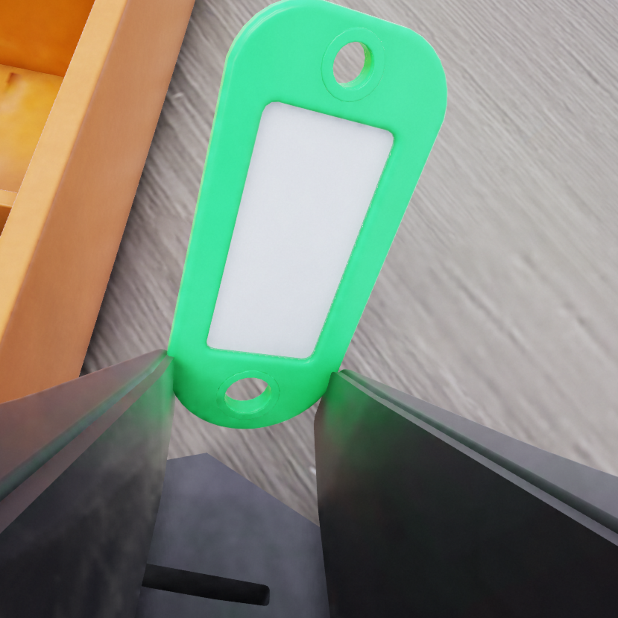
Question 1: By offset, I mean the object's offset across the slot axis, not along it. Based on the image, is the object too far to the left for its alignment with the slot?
No
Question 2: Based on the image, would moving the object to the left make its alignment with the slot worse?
No
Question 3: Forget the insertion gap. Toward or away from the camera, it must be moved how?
Toward the camera
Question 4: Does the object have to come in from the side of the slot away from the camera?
Yes
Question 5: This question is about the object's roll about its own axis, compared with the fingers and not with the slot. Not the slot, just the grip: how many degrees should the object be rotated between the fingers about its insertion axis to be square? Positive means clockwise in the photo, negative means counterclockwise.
9°
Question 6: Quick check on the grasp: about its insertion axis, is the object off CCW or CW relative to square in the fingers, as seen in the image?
CCW
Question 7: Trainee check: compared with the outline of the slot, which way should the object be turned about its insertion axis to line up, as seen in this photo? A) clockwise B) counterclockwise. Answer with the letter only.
A
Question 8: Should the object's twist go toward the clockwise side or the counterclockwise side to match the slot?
clockwise
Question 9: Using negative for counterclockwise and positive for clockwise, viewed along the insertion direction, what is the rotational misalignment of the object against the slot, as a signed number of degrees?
-12°
